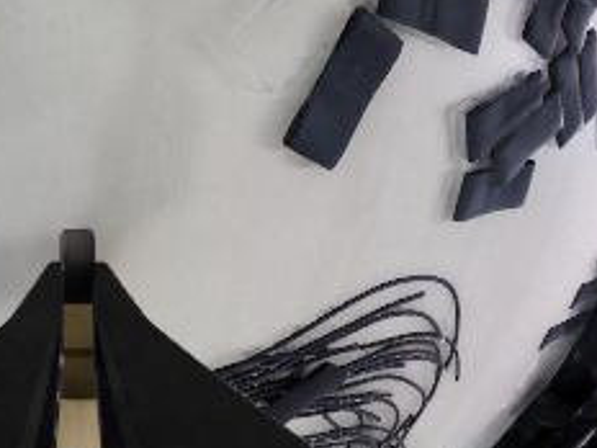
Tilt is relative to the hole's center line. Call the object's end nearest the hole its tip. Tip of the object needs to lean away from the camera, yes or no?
Yes
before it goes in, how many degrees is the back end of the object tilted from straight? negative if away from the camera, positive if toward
-12.4°
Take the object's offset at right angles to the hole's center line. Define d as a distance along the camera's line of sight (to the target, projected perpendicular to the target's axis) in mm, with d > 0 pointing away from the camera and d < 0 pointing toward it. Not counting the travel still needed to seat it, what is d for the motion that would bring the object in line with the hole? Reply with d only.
-3.0
